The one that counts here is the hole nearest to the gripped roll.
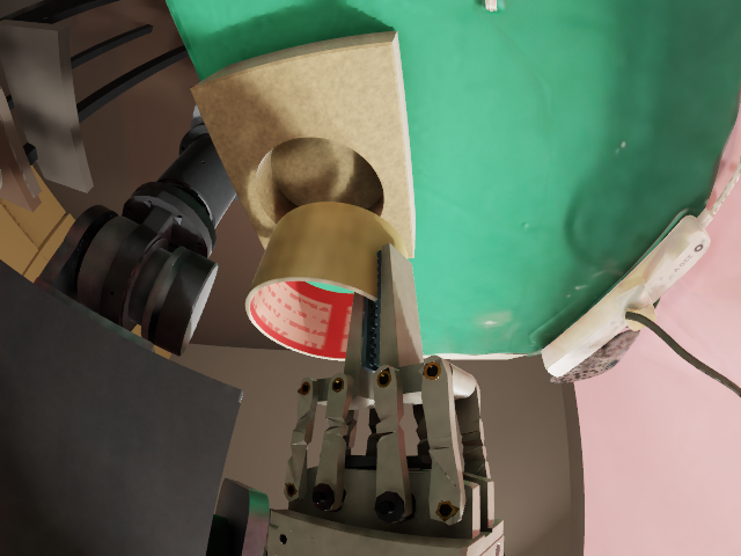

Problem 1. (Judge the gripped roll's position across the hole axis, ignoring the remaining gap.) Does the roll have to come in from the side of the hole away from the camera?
Yes

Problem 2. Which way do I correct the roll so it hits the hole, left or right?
left

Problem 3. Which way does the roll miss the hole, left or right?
right

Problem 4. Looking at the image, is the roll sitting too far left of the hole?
No
